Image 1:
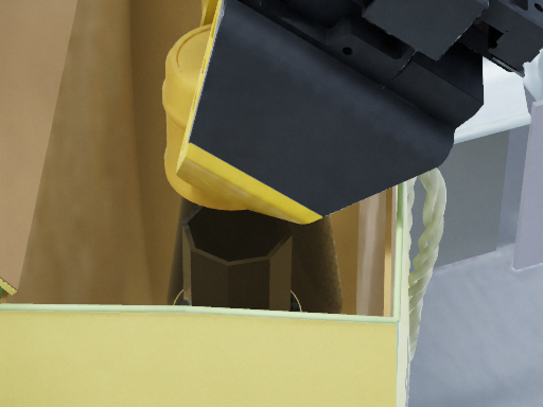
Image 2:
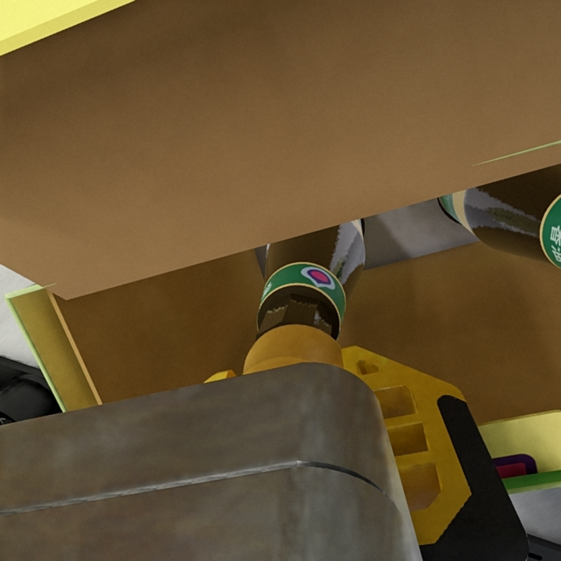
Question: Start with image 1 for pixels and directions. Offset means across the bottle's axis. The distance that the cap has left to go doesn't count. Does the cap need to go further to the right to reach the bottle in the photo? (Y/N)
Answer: Y
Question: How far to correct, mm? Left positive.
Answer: -1.1 mm
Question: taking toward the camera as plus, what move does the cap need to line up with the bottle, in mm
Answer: +5.1 mm
